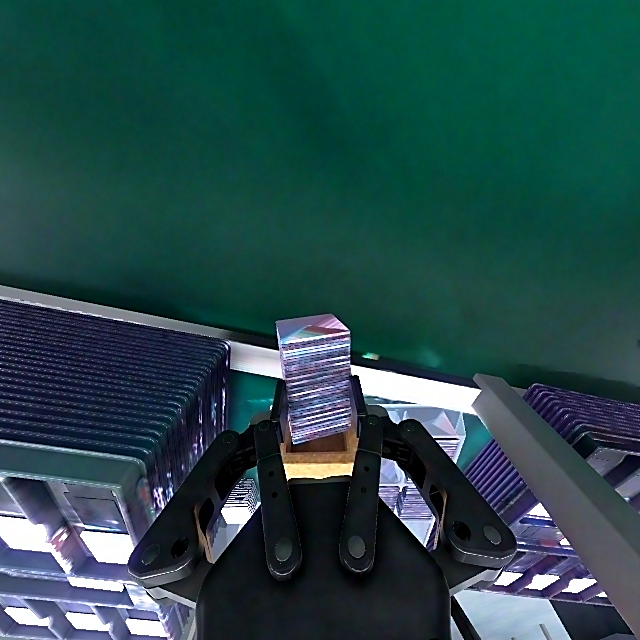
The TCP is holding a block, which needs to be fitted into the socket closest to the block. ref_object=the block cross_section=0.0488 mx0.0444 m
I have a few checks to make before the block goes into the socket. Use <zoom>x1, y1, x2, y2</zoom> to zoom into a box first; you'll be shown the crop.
<zoom>220, 330, 420, 530</zoom>
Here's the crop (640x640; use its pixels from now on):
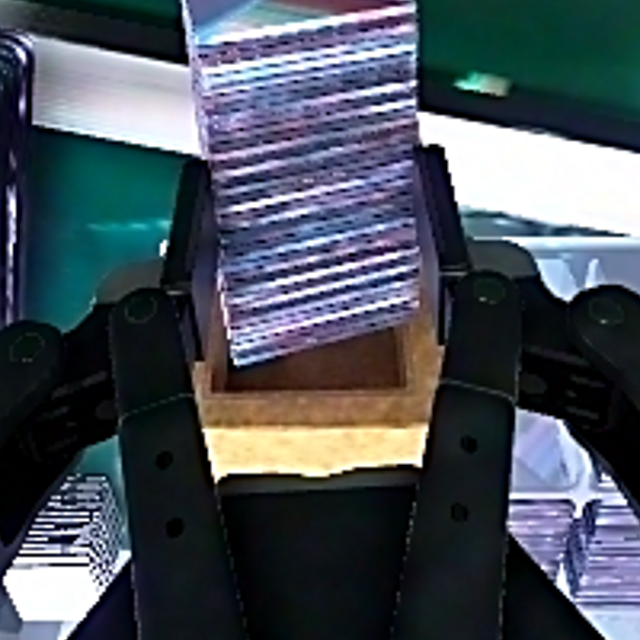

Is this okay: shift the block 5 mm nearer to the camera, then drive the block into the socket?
No. Swing the block's back end 7.0° nearer to the camera, pivoting on its leading end. Twist it 15.4° clockwise, as seen from its back end. Then make that move, and guide it straight in.

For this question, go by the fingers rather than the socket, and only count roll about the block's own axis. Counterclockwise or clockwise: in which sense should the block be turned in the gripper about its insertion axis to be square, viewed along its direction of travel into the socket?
Clockwise

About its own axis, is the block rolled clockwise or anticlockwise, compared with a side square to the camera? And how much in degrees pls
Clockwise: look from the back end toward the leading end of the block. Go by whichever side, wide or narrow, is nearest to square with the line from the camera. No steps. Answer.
Anticlockwise, 11.4°
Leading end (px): [309, 281]
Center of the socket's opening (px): [309, 312]
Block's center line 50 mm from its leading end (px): [297, 124]
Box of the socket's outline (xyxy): [209, 246, 408, 393]
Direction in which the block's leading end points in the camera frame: [0.05, 0.94, 0.33]
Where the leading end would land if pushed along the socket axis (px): [310, 298]
